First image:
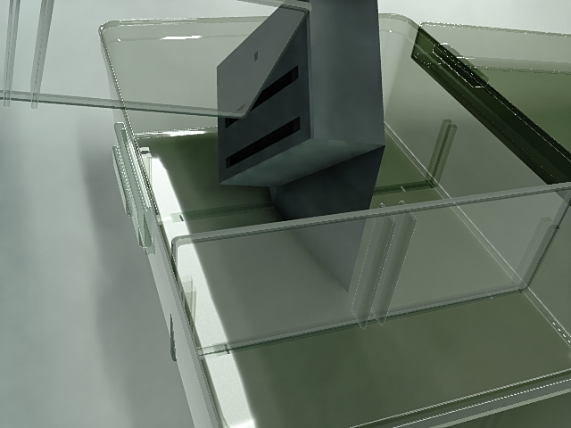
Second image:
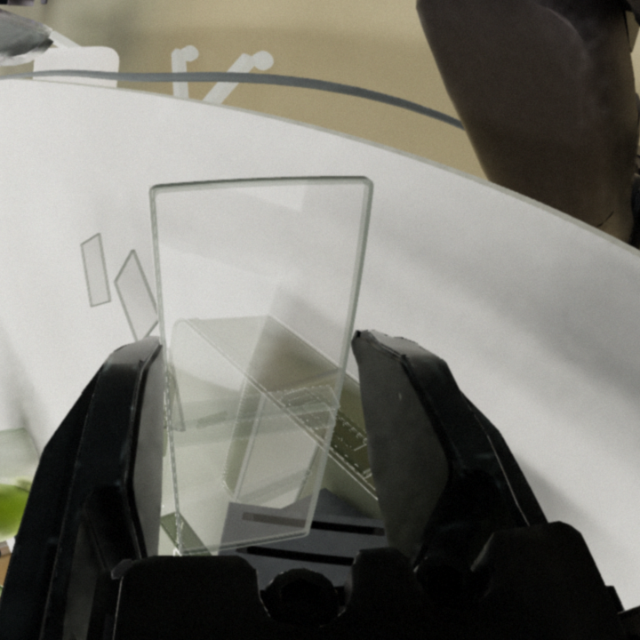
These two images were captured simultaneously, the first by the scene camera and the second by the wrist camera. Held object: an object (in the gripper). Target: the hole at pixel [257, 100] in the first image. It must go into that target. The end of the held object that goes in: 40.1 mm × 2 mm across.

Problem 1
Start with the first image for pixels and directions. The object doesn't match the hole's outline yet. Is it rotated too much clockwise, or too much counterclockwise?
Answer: It's rotated too much counterclockwise.
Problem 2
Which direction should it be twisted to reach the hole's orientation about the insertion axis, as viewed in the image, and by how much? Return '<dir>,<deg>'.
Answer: clockwise,20
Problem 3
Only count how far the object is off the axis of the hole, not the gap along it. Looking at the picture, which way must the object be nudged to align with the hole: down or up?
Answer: Down
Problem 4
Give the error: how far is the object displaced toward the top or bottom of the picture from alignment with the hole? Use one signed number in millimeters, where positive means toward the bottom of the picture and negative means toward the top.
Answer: -8.8 mm
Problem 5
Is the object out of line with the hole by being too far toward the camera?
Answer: Yes
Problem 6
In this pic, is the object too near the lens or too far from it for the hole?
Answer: Too near
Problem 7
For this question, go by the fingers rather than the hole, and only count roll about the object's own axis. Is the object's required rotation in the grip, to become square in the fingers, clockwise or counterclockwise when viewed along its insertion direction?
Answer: Clockwise
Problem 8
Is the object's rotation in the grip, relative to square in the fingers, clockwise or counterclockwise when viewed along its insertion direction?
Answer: Counterclockwise
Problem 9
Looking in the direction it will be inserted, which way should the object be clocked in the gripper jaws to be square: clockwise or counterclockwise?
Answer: Clockwise
